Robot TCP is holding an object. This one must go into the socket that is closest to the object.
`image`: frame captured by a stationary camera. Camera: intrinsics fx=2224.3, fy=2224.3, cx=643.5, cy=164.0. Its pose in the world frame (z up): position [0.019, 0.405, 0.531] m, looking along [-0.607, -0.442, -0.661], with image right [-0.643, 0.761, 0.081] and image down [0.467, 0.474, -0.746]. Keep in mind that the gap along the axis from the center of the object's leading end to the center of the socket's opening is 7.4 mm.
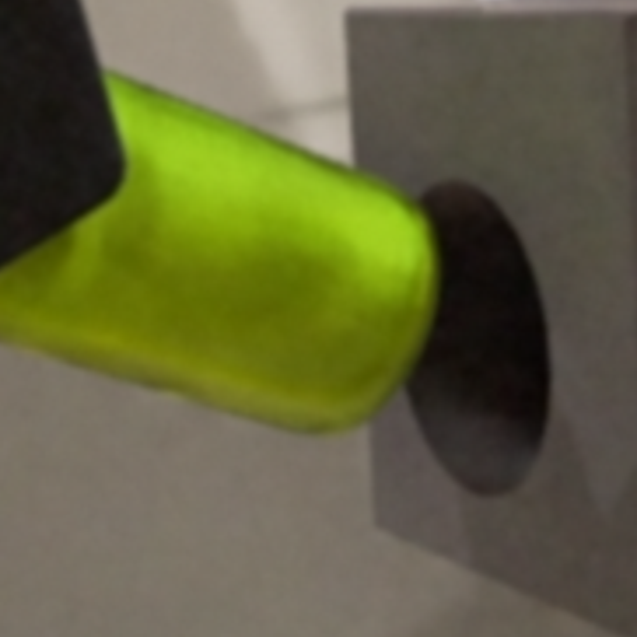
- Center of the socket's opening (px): (467, 338)
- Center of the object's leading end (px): (368, 316)
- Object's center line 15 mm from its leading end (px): (170, 246)
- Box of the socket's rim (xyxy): [392, 178, 551, 496]
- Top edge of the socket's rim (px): (443, 179)
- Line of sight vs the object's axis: 59 degrees
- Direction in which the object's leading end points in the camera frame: [0.74, 0.33, 0.59]
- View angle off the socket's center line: 62 degrees
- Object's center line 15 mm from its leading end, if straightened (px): (150, 349)
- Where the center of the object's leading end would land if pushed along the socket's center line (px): (466, 301)

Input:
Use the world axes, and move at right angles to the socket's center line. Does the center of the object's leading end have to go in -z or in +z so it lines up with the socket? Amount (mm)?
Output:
-z, 2.2 mm

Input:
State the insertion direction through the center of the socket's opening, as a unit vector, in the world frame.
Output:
[-0.91, 0.34, -0.22]

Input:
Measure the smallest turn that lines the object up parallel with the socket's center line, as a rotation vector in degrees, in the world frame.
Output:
[6, 22, 11]

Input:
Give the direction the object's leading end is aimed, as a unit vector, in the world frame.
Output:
[-0.68, 0.45, -0.58]

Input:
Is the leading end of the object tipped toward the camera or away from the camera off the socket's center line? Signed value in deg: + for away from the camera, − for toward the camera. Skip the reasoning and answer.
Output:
9

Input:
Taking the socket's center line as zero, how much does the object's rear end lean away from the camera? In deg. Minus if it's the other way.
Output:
-9

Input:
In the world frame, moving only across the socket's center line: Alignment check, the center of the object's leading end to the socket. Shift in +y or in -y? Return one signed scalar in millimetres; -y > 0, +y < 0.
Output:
-1.1

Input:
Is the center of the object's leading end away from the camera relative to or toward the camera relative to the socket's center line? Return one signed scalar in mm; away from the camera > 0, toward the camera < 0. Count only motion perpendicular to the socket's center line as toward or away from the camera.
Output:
-0.6
